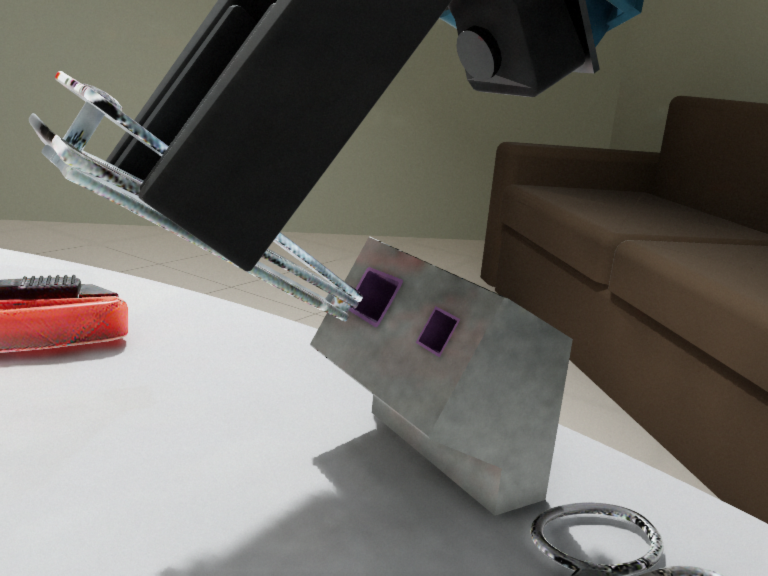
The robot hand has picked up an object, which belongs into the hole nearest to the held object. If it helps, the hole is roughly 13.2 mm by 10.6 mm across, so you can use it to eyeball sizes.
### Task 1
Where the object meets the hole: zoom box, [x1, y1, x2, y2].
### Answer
[200, 180, 460, 440]
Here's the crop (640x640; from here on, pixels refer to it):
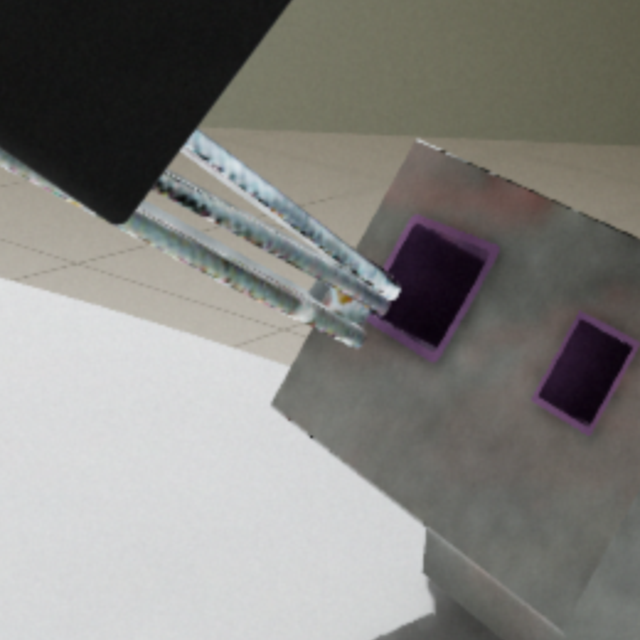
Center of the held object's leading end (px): [375, 311]
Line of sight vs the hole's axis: 54°
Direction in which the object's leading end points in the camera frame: [0.63, 0.43, 0.65]
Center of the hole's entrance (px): [427, 282]
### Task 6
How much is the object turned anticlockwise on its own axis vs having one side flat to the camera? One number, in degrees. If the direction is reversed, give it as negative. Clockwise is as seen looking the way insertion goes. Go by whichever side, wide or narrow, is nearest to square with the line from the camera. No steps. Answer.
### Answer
-4
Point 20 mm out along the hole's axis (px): [263, 194]
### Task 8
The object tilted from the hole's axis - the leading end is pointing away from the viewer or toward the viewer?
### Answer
Away
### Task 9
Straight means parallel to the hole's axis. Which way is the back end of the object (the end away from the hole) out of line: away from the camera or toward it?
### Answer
Toward it
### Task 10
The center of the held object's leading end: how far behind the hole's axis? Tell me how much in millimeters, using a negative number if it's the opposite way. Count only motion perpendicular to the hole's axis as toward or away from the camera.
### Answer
+1.8
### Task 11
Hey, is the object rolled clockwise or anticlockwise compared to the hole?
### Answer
Clockwise
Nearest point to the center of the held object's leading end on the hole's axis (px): [408, 272]
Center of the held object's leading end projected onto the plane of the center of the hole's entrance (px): [394, 320]
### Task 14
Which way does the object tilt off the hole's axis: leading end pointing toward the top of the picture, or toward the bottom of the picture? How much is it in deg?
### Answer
Down, 4°
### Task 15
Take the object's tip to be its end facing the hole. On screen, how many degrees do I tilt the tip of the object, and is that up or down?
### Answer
4°, up
